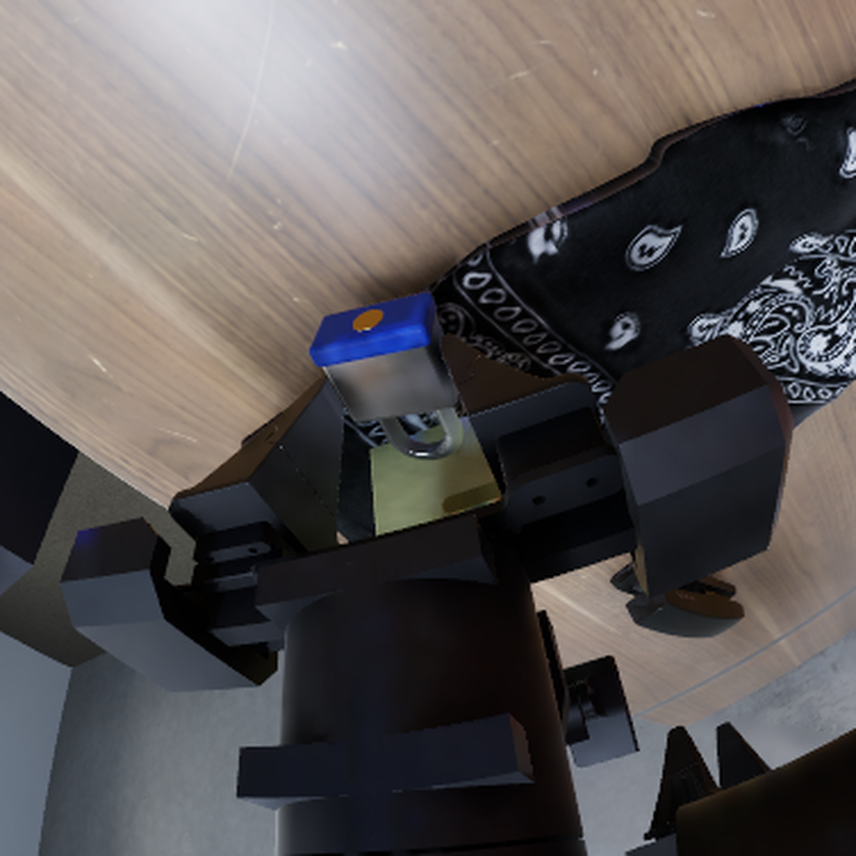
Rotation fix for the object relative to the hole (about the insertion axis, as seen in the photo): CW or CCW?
CCW
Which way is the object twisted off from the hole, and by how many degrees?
Clockwise, 14.5°
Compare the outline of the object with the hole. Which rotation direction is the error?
Clockwise
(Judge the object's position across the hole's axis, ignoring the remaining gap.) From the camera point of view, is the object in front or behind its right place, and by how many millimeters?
Behind, 12.4 mm
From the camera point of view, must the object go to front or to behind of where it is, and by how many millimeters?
To front, 12.4 mm
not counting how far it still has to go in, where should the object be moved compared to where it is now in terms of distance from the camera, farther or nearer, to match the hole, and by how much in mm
nearer, 12.4 mm
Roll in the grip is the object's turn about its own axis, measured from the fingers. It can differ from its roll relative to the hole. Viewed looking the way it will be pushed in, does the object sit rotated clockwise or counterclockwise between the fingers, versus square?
clockwise
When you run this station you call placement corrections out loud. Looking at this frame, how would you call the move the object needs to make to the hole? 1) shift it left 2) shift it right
2
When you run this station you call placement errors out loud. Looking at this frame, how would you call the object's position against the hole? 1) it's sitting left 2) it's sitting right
1
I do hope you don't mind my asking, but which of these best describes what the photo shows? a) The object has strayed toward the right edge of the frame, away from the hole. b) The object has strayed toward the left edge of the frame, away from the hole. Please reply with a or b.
b
